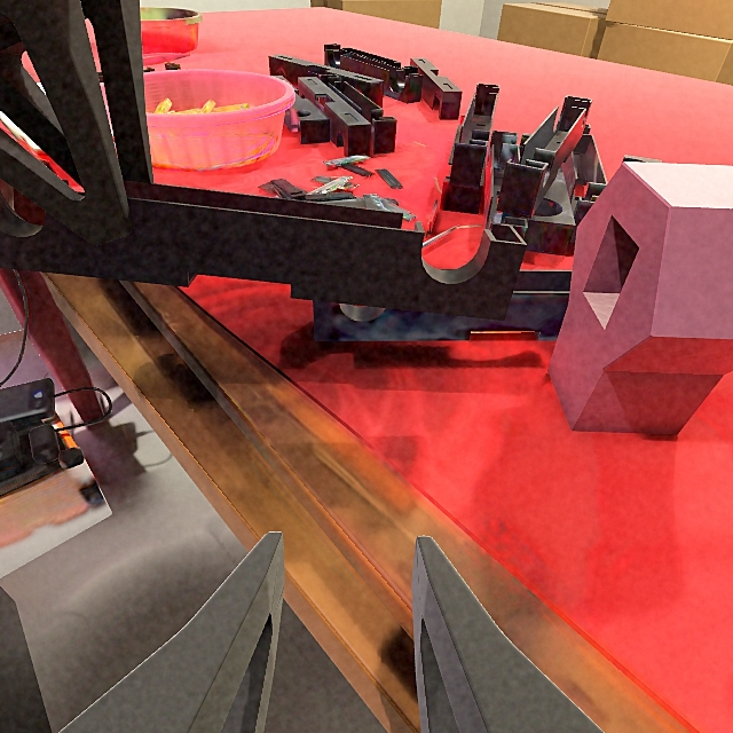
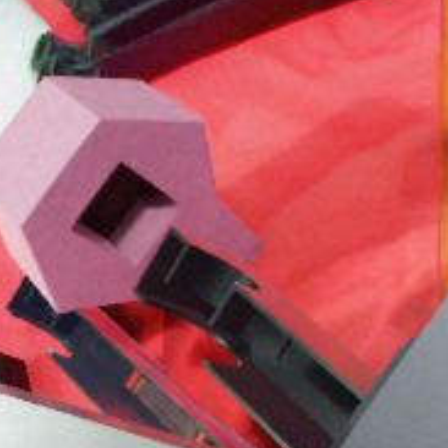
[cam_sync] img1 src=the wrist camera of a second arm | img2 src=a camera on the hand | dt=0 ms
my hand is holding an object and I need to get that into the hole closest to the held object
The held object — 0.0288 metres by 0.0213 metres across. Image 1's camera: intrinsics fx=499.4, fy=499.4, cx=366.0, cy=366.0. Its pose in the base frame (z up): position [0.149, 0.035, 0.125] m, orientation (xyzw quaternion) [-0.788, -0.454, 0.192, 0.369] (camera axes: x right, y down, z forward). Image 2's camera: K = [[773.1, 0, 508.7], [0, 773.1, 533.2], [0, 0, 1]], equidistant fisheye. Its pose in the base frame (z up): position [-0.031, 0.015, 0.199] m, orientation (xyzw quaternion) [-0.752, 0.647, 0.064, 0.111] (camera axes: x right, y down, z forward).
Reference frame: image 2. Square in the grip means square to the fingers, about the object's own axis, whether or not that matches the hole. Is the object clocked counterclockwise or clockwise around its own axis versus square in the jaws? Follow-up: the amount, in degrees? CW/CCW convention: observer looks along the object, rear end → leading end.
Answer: counterclockwise, 1°

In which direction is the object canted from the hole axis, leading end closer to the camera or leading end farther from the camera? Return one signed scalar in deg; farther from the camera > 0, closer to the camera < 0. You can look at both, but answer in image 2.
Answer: +5

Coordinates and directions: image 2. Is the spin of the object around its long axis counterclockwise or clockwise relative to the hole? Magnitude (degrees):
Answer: counterclockwise, 8°

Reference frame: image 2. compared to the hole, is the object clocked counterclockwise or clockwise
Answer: counterclockwise

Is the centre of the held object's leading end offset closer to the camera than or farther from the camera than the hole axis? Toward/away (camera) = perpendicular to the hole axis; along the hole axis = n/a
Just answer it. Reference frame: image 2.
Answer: farther

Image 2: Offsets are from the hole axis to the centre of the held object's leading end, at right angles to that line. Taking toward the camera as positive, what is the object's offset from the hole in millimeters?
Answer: -2.4 mm
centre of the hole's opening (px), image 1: (608, 272)
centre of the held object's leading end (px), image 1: (508, 272)
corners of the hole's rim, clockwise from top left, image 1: (611, 214), (639, 247), (604, 329), (582, 292)
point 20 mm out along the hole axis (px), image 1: (553, 270)
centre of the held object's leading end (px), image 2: (186, 273)
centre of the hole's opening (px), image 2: (128, 216)
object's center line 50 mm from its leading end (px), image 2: (280, 359)
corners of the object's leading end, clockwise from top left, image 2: (170, 226), (238, 257), (201, 315), (132, 291)
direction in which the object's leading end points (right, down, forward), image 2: [-0.71, -0.63, 0.32]
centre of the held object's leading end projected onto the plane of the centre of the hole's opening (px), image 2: (130, 222)
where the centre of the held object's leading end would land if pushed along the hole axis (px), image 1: (604, 276)

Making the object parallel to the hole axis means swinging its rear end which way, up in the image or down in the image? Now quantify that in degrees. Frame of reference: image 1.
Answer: down, 4°

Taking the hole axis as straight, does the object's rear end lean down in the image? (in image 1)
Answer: no
